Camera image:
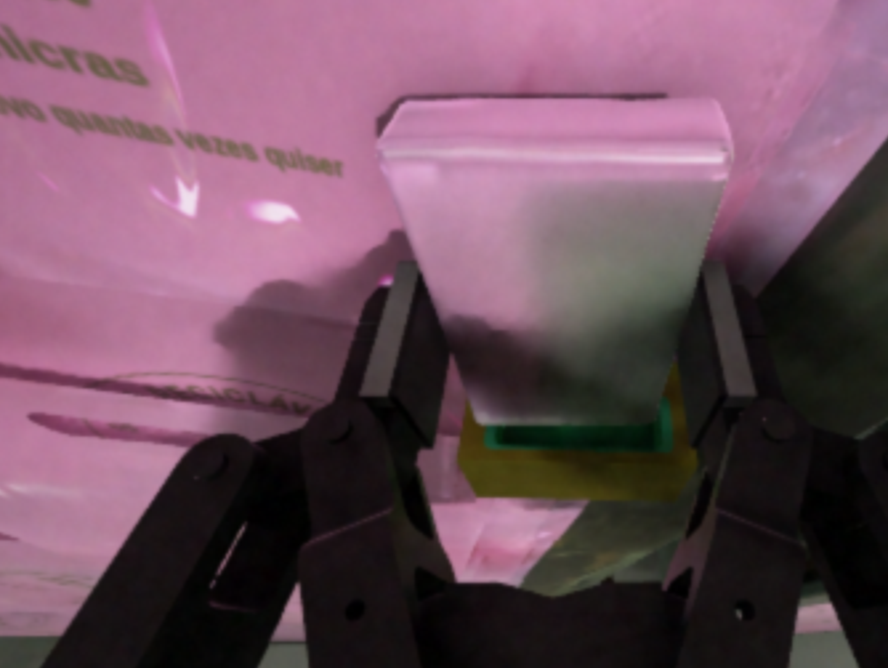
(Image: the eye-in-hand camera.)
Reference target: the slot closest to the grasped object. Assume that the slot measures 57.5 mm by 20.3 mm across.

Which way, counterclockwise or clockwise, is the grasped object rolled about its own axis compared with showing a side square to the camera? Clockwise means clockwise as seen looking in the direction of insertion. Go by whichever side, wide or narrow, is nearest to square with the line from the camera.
clockwise
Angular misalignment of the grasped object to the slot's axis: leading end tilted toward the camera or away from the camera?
toward
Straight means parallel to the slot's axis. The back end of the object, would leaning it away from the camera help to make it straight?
No
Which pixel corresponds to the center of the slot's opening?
(579,421)
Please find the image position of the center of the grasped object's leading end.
(565,402)
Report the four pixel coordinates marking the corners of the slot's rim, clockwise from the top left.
(500,394), (659,398), (663,449), (493,445)
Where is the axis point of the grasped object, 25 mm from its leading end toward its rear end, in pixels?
(563,350)
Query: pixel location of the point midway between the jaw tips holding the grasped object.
(562,297)
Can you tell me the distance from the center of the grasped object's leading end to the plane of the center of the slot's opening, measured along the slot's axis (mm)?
12.9 mm
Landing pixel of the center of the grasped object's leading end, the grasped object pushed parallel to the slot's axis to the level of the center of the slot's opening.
(566,422)
